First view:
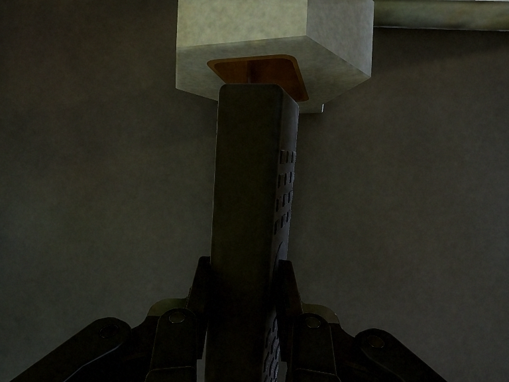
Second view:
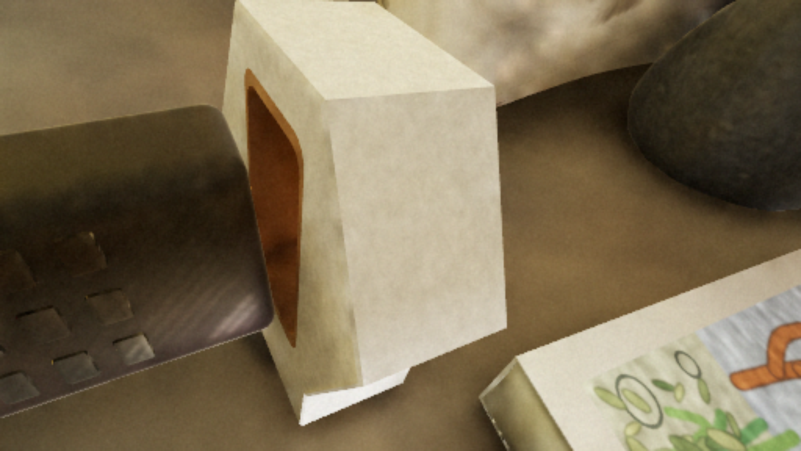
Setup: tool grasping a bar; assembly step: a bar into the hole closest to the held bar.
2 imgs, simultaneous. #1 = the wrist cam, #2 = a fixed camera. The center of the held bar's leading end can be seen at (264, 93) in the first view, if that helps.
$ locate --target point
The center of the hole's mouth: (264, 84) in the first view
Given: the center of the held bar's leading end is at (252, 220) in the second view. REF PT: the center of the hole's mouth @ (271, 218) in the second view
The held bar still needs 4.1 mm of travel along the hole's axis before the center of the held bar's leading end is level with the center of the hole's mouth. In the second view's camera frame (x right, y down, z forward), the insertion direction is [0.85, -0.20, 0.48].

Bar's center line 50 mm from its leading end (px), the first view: (256, 203)
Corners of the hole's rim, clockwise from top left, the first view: (209, 63), (290, 57), (305, 99), (248, 102)
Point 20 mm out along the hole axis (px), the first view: (263, 129)
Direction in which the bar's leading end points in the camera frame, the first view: [0.07, -0.99, -0.13]
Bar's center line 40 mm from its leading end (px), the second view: (31, 275)
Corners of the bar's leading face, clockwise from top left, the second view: (220, 100), (248, 164), (279, 325), (254, 255)
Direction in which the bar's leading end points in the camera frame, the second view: [0.90, -0.26, 0.36]
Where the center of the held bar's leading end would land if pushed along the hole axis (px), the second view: (271, 216)
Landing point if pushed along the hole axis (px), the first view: (264, 84)
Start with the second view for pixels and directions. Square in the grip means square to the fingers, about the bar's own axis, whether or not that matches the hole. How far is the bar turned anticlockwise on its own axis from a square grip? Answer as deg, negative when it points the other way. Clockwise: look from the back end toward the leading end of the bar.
19
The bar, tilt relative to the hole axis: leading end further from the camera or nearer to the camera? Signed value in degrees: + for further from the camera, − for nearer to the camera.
-7
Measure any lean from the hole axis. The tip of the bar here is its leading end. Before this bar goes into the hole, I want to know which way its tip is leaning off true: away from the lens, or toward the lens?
Toward the lens
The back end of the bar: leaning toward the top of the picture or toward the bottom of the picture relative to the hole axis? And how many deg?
Down, 3 deg
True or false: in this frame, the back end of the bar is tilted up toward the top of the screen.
False
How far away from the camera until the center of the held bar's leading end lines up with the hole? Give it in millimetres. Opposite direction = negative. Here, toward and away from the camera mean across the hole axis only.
0.1
